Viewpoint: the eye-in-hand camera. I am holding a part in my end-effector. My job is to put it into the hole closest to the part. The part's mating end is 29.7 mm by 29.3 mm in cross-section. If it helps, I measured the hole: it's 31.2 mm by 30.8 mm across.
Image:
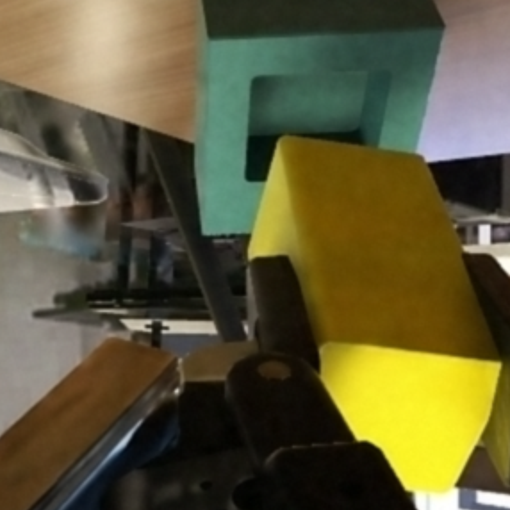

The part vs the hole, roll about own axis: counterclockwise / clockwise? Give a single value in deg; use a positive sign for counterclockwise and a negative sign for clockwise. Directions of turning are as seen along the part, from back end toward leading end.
-11

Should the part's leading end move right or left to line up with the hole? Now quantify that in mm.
0.5 mm right

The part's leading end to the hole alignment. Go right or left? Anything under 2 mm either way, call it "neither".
neither
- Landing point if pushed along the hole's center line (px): (308, 113)

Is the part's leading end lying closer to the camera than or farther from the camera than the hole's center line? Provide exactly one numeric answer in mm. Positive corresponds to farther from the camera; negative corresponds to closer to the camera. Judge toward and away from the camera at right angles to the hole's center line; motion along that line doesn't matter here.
-4.9

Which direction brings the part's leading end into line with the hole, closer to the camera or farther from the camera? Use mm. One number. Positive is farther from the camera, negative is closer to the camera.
4.9
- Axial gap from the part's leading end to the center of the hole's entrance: 30.2 mm
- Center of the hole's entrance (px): (315, 128)
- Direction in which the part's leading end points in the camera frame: [0.02, -0.57, 0.82]
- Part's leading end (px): (332, 206)
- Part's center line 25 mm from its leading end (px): (353, 283)

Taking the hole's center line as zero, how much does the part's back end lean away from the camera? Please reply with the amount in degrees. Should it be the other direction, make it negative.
-10
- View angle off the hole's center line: 41°

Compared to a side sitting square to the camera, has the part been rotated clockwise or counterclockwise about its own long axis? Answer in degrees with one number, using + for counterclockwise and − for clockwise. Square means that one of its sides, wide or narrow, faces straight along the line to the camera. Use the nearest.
-28
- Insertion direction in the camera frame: [-0.03, -0.70, 0.71]

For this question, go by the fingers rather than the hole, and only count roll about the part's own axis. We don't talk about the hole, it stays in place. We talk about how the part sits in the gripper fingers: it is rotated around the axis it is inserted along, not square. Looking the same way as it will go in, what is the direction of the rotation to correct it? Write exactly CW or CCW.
CCW

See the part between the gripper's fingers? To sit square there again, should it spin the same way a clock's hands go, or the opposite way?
It should spin the opposite way to a clock's hands, by 10°.
